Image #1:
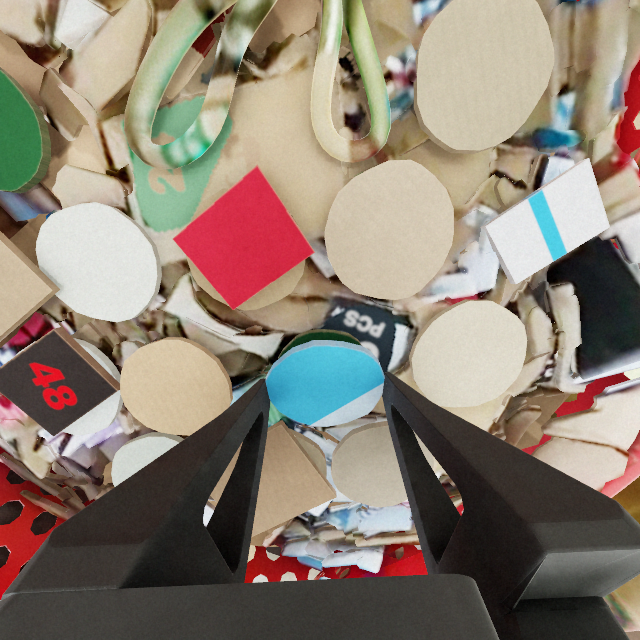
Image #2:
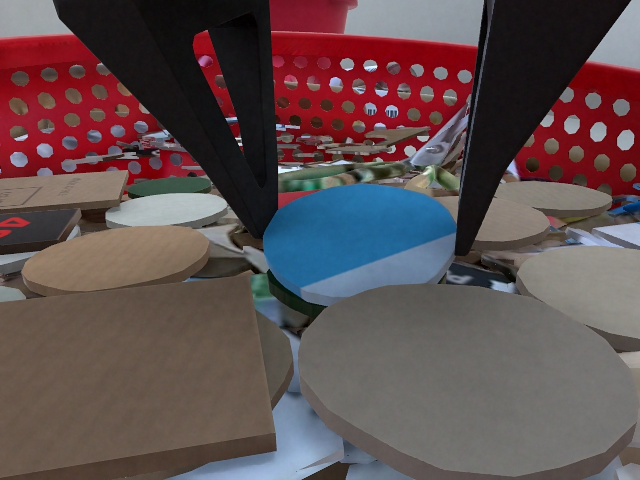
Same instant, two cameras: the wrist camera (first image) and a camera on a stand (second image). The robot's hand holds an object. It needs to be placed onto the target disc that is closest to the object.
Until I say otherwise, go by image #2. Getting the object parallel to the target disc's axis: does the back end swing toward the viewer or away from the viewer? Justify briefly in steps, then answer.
If it were straight, the object would be seen about 69° from end-on
It's seen about 53° from end-on
Its back end leans 69 - 53 = 16° toward the viewer, so its leading end points away from the viewer
Final answer: away

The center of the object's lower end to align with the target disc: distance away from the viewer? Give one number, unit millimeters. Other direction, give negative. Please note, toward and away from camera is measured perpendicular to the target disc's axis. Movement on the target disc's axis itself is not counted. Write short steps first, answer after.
Image #2: leading end at (357, 241), target disc at (356, 267)
Image #1: leading end at (325, 384), target disc at (324, 377)
Let g be the gap along the axis, d the offset away from image #2's camera, and s the offset to the right in image #2
s ≈ 0.2 mm
In image #2 it looks 7.7 mm out along the axis: 0.91 g + 0.4 d = 7.7
In image #1 it looks 3.3 mm out along the axis: 0.48 g - 0.86 d - 0.16 s = 3.3
Solving: g = 8.2 mm, d = 0.7 mm
Final answer: -0.7

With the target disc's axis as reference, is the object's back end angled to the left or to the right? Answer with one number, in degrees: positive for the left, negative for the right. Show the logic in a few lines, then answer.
Leading end at (357, 241)
10 mm back along its center line: (356, 212)
If it were straight, that would be at (358, 208)
The difference has a component of 2.0 px to the left
At about 3.53 px/mm, that's 2.0 / 3.53 = 0.6 mm
Its back end leans asin(0.6 / 10) = 3° that way, so its leading end points to the right
Final answer: +3
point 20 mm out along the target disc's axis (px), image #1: (326, 400)
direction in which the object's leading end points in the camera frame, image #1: [-0.03, -0.52, 0.85]
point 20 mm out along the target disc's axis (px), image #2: (357, 202)
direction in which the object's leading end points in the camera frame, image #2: [0.10, 0.80, 0.59]
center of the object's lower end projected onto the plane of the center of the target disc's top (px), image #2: (357, 266)
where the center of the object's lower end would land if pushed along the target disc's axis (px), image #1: (324, 376)
